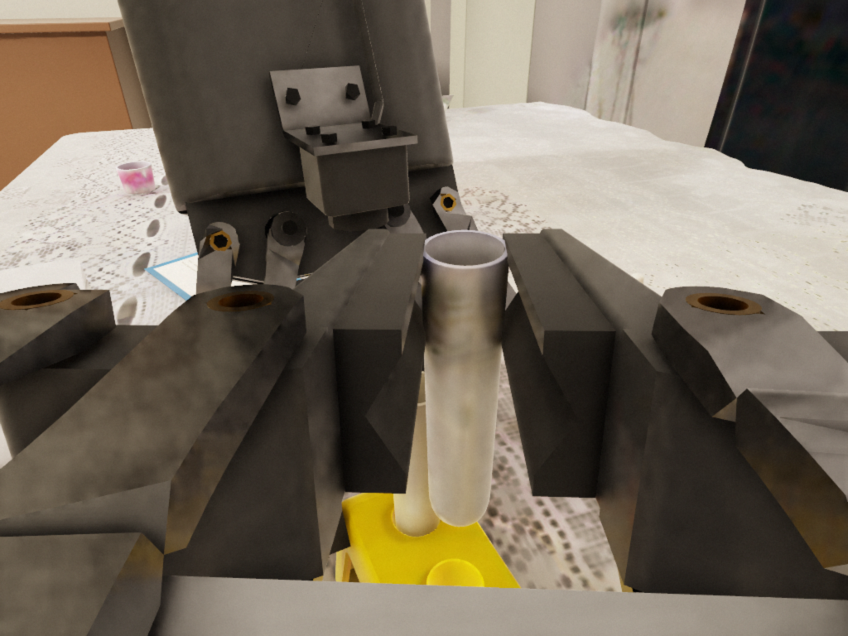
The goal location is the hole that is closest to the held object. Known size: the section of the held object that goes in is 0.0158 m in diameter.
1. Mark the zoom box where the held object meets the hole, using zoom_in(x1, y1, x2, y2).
zoom_in(260, 296, 600, 636)
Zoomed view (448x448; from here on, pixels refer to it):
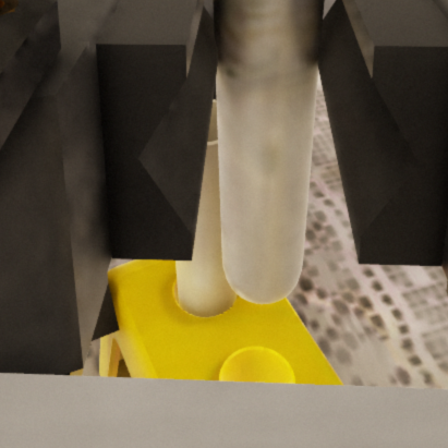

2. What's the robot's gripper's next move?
Move the held object 2.3 mm closer to the camera. Then push it straight in.

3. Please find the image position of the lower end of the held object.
(261, 280)

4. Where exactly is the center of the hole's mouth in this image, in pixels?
(257, 380)

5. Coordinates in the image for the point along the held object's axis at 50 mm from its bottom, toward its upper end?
(266, 82)

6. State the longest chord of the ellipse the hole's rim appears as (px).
73 px

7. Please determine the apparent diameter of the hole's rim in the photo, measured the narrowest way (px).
68 px

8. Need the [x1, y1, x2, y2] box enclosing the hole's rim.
[221, 348, 293, 416]

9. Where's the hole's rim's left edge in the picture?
(220, 377)

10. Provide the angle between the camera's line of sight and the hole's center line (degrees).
32°

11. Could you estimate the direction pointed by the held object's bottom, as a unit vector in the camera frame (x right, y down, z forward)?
[0.02, 0.84, 0.54]

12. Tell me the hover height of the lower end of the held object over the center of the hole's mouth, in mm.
30.5 mm

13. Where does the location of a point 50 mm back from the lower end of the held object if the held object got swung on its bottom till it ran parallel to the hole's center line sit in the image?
(270, 77)

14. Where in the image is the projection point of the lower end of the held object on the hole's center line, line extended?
(261, 290)

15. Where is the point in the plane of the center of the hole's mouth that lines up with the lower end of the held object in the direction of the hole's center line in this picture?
(257, 371)

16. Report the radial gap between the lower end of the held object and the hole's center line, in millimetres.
2.3 mm
